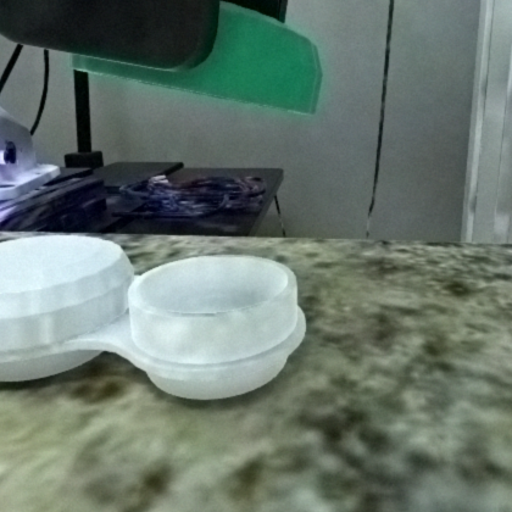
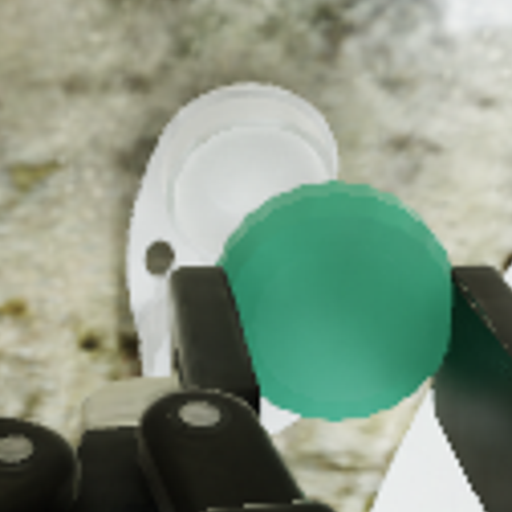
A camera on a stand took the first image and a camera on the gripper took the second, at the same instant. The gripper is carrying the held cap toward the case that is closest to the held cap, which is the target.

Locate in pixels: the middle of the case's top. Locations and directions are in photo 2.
(251, 195)
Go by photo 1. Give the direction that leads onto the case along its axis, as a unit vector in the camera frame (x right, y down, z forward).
[-0.01, 0.97, 0.26]
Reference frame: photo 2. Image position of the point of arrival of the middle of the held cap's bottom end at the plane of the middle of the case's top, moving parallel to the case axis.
(293, 185)
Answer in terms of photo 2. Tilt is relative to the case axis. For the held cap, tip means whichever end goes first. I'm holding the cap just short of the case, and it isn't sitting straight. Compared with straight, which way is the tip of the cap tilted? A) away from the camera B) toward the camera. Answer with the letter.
A
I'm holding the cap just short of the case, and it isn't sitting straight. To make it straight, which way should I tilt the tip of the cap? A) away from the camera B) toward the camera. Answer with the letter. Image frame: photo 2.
B
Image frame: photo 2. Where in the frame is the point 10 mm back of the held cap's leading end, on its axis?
(339, 324)
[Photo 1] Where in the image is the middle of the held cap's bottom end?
(200, 94)
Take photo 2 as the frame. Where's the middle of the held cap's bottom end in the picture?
(329, 292)
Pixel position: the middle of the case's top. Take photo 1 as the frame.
(214, 280)
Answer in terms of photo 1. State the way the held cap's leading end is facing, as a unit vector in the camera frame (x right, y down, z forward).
[-0.19, 0.96, 0.20]
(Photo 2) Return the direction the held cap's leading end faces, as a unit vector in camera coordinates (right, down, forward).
[0.07, -0.31, 0.95]
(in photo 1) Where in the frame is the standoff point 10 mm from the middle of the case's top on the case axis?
(211, 222)
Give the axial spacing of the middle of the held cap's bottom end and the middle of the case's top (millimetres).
30 mm
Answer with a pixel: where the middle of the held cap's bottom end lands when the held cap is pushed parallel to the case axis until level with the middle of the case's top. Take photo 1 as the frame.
(211, 296)
